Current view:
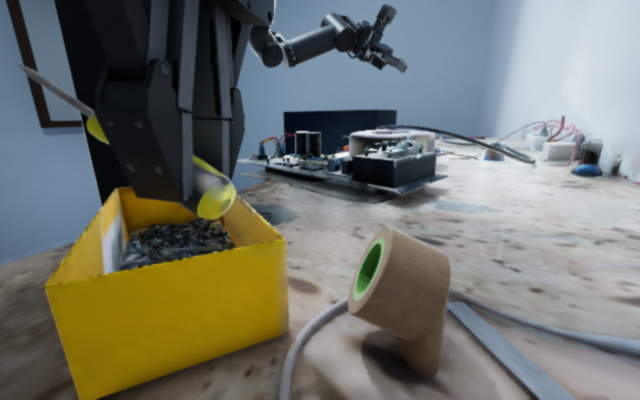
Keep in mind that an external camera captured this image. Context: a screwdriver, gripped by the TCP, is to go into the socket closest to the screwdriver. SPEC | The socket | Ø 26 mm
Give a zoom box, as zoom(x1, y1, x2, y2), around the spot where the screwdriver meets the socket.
zoom(120, 50, 470, 400)
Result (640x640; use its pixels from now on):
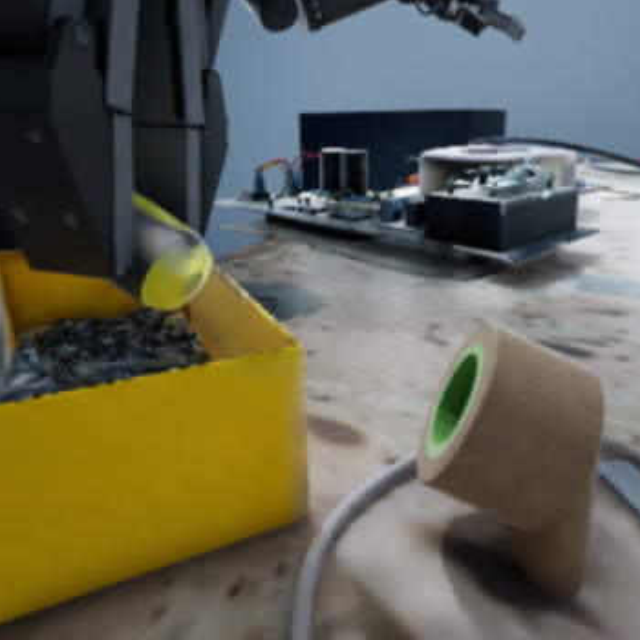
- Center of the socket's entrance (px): (454, 398)
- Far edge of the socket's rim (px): (443, 394)
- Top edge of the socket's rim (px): (473, 353)
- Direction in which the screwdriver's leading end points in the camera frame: [0.83, 0.53, -0.16]
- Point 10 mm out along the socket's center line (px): (419, 382)
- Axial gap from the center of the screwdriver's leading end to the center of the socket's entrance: 75.5 mm
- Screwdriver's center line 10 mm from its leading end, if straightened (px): (158, 267)

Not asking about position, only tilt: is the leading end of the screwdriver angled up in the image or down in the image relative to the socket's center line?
Down

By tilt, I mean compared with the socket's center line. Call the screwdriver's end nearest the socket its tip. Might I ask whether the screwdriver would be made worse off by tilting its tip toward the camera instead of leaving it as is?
Yes

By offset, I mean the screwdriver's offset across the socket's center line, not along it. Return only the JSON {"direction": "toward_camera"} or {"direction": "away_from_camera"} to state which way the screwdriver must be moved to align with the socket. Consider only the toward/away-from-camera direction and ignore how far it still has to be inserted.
{"direction": "toward_camera"}
